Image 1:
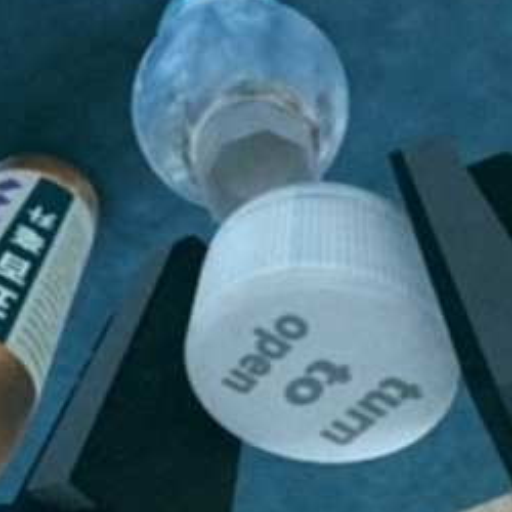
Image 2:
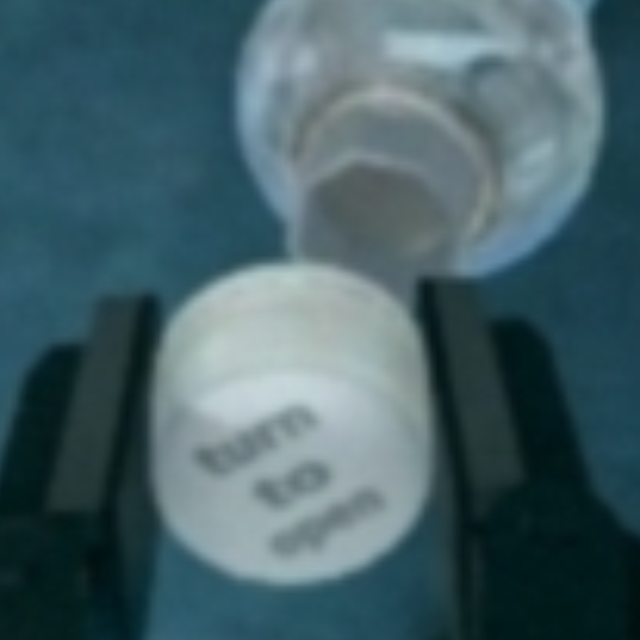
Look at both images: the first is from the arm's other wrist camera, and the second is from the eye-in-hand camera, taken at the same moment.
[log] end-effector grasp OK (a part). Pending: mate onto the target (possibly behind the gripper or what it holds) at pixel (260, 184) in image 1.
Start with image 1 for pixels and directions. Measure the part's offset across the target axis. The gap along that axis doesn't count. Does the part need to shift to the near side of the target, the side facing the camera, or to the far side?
far

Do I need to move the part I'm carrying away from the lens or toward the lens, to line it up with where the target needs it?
I need to move it away from the lens.

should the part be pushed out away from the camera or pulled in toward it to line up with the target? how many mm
pushed out away from the camera, 1 mm

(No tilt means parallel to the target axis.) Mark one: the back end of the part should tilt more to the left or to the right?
right

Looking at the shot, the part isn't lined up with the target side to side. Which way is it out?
Right

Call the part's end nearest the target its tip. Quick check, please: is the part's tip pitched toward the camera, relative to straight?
No

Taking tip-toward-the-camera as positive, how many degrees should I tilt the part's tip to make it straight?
4 degrees
